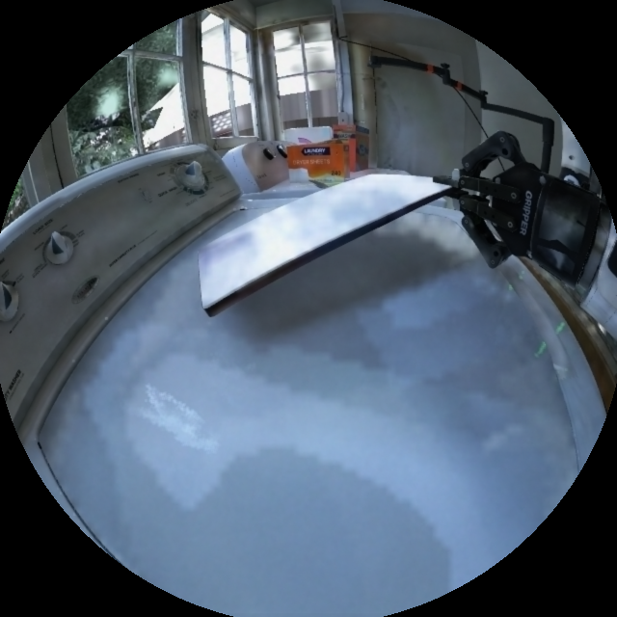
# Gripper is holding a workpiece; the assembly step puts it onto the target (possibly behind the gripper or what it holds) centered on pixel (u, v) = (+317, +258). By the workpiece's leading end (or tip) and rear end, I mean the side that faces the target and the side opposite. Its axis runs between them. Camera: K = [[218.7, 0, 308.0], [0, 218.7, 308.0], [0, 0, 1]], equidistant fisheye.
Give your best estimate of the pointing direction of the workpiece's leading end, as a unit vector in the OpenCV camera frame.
[0.30, 0.73, 0.62]
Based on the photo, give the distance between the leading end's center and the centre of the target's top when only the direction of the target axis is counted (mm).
37.6 mm
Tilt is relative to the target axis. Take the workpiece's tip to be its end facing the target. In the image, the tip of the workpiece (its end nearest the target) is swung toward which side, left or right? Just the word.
right
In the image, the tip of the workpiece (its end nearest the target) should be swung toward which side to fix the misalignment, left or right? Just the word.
left
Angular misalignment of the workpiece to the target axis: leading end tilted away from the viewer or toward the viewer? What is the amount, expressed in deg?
toward, 1 degree
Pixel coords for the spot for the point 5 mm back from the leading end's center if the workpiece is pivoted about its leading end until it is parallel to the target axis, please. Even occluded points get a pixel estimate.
(329, 205)
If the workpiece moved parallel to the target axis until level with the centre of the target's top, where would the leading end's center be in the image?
(331, 243)
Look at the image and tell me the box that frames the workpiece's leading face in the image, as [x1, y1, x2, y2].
[200, 177, 466, 322]
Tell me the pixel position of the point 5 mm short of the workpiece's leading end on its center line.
(328, 205)
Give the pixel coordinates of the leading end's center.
(330, 210)
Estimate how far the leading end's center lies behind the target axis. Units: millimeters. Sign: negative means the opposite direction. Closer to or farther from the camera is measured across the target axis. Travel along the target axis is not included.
33.4
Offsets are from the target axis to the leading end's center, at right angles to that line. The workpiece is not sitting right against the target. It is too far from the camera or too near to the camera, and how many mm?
Too far from the camera, by 33.4 mm.
